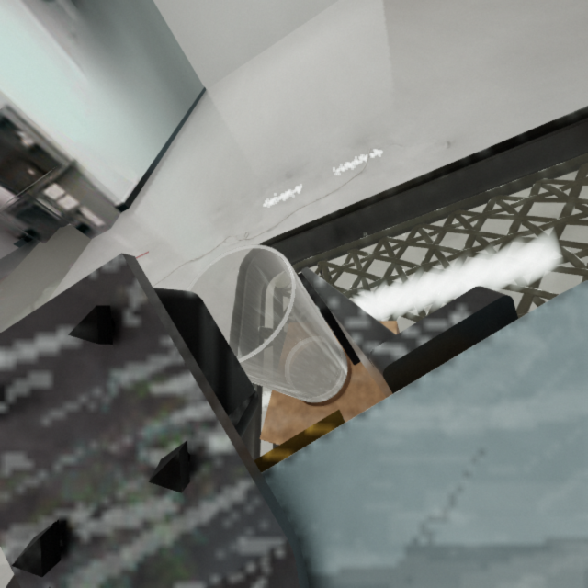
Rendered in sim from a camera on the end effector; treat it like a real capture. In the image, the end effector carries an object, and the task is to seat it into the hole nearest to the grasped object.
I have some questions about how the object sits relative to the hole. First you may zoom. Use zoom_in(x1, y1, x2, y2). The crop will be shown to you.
zoom_in(180, 200, 410, 430)
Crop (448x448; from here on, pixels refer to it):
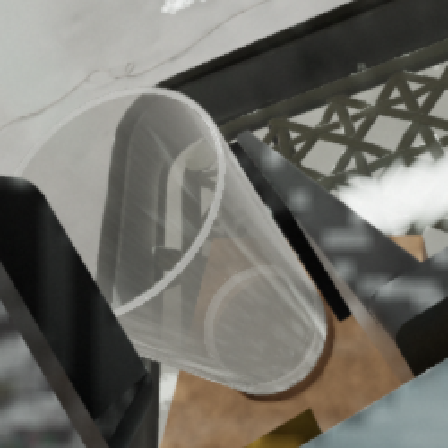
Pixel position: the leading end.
(264, 327)
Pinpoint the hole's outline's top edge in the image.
(268, 277)
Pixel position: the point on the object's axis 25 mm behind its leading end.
(244, 310)
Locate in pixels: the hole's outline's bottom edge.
(275, 402)
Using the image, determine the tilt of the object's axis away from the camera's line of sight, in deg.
22
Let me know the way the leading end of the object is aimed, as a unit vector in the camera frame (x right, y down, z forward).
[0.36, 0.47, 0.80]
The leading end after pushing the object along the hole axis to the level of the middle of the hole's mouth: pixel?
(271, 334)
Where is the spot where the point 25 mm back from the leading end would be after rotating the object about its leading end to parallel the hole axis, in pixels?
(240, 303)
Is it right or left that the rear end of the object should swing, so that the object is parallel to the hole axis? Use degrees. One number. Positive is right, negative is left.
-4
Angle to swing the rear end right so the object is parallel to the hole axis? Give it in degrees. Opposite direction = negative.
-4
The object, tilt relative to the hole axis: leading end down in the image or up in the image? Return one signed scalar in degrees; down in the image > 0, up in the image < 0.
-7
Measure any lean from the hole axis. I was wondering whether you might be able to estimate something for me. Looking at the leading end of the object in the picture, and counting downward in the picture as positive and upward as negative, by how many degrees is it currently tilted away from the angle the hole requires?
-7°
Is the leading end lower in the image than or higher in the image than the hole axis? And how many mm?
0.1 mm higher
